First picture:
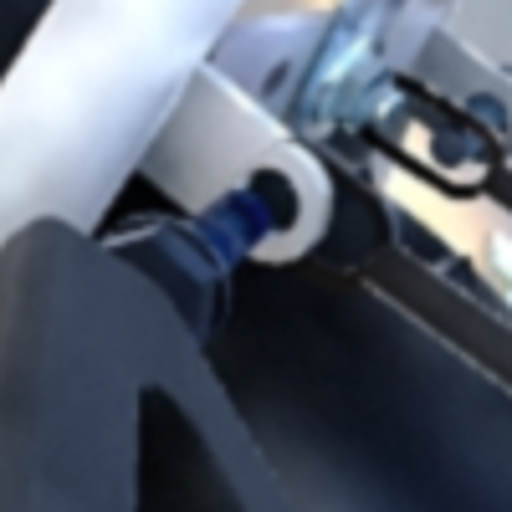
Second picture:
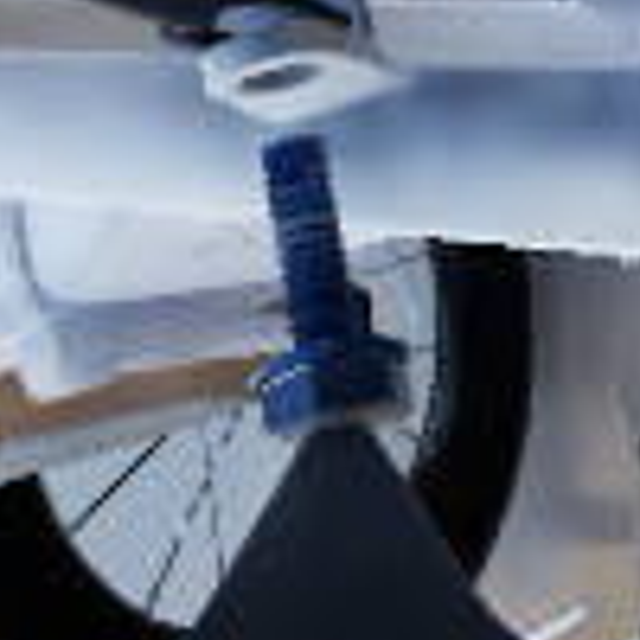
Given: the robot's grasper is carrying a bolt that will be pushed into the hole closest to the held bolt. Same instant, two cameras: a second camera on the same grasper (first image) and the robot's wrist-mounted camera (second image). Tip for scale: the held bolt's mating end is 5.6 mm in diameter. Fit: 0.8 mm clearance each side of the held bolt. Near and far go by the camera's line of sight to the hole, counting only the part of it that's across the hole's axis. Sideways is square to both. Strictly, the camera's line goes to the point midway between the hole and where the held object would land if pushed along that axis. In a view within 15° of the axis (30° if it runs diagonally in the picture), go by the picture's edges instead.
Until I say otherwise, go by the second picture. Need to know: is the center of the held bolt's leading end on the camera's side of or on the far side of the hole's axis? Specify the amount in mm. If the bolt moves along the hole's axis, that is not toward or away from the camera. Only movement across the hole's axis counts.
0.4 mm to the camera's side
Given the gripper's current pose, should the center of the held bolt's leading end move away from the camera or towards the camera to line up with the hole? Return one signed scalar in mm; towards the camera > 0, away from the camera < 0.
-0.4
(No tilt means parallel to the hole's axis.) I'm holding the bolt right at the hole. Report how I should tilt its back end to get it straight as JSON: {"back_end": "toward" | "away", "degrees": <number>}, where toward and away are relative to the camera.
{"back_end": "away", "degrees": 8}
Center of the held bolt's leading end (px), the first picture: x=241, y=218
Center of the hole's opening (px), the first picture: x=266, y=203
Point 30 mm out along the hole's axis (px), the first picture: x=98, y=273
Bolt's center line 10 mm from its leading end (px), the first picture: x=199, y=253
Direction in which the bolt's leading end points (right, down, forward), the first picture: [0.40, -0.30, 0.87]
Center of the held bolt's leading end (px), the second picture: x=292, y=150
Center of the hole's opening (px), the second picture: x=280, y=78
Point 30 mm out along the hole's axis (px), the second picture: x=356, y=456
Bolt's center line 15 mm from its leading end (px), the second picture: x=325, y=333
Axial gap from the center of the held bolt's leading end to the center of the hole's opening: 6.3 mm
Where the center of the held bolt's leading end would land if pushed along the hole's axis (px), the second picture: x=277, y=77
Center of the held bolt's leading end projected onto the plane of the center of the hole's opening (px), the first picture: x=270, y=205
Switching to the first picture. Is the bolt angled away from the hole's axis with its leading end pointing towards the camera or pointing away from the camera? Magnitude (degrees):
2 degrees away
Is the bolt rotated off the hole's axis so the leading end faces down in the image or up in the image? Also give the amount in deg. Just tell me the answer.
8 degrees up
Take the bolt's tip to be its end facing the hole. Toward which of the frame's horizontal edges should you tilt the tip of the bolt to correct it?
Toward the bottom edge
